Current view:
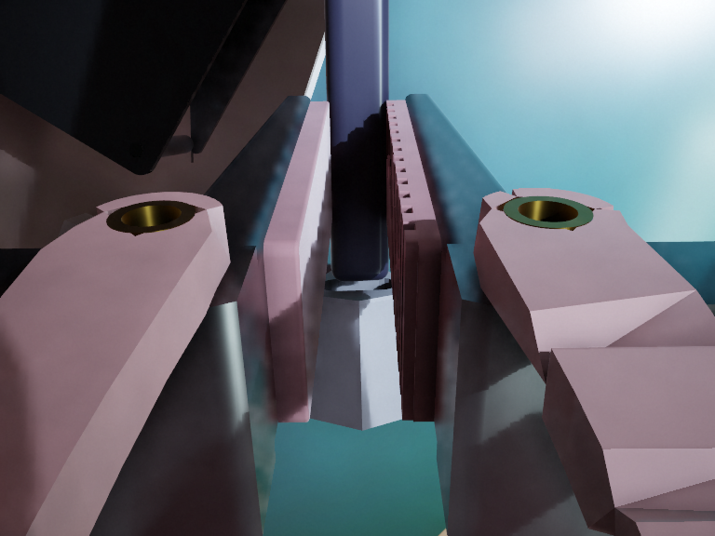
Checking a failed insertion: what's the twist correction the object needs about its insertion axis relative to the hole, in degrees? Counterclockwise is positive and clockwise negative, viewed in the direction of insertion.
-5°
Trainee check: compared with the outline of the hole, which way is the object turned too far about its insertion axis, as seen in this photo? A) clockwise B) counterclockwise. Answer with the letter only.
B
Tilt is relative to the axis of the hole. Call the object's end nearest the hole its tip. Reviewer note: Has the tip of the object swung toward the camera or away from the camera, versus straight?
The tip has swung 5° away from the camera.
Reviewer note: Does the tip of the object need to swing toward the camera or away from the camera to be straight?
The tip needs to swing 5° toward the camera.
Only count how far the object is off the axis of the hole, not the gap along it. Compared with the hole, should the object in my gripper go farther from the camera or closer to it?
It should go farther from the camera.
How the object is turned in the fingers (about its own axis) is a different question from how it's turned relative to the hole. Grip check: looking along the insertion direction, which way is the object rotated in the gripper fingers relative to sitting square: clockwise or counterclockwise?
Counterclockwise
